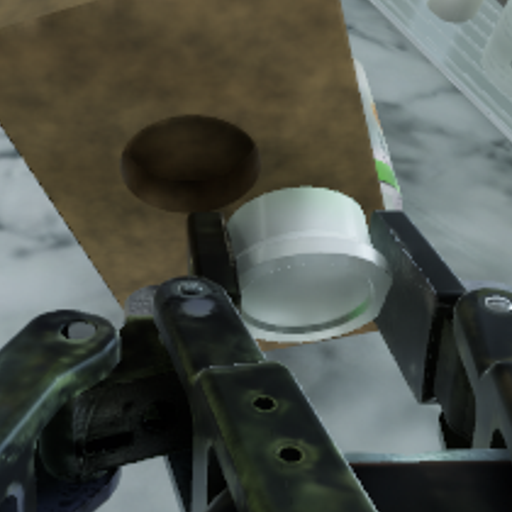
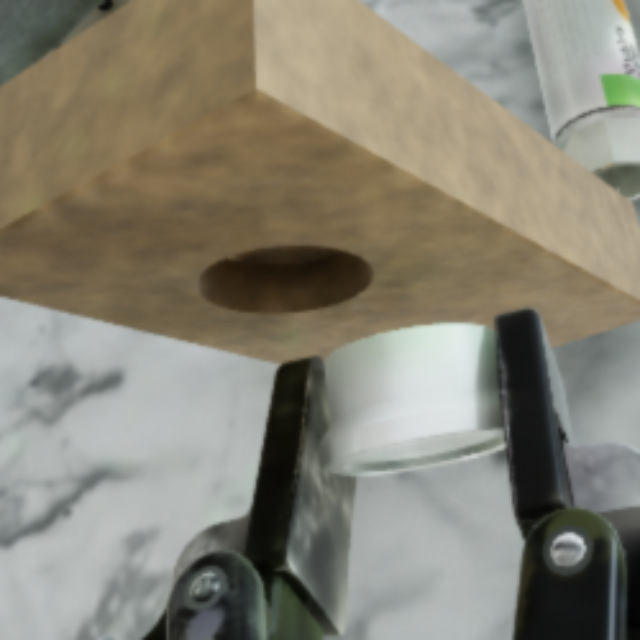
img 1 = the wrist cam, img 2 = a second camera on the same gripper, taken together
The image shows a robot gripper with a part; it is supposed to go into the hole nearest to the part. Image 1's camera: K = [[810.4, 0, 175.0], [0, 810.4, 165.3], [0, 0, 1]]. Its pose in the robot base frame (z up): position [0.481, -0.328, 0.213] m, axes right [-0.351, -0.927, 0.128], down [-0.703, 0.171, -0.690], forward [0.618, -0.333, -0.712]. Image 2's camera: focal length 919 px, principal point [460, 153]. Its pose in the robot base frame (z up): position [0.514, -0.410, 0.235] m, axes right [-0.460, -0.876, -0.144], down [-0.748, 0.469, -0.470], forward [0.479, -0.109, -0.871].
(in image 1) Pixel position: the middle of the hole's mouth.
[190, 167]

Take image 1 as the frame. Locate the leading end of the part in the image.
[294, 229]

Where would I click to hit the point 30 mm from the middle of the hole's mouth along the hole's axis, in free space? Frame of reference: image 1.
[194, 279]

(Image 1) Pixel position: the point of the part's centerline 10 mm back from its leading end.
[300, 270]

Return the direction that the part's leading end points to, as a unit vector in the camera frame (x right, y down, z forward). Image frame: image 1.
[-0.03, -0.77, 0.64]

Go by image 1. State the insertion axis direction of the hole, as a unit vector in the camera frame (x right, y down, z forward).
[-0.01, -0.72, 0.69]

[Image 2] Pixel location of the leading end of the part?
[411, 349]

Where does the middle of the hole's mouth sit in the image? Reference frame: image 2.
[286, 282]

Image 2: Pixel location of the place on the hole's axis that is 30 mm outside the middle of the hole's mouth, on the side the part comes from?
[294, 455]

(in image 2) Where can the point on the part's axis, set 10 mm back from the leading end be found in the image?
[420, 410]

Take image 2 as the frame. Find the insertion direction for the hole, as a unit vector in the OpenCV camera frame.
[-0.13, -0.86, 0.49]

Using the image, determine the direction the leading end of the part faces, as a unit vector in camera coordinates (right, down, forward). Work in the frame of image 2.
[-0.17, -0.89, 0.42]

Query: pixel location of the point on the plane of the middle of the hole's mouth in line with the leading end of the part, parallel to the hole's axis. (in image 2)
[401, 259]

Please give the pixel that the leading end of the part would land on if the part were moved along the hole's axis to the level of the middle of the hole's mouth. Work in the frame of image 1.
[285, 171]

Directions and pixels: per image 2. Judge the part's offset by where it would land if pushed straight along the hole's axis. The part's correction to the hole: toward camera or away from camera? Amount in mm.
Away from camera, 6 mm.

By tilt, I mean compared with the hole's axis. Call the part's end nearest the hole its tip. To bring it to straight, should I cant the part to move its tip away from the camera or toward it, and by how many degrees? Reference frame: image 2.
Tip away from the camera, 4°

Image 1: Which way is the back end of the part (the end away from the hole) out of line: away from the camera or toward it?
Away from the camera
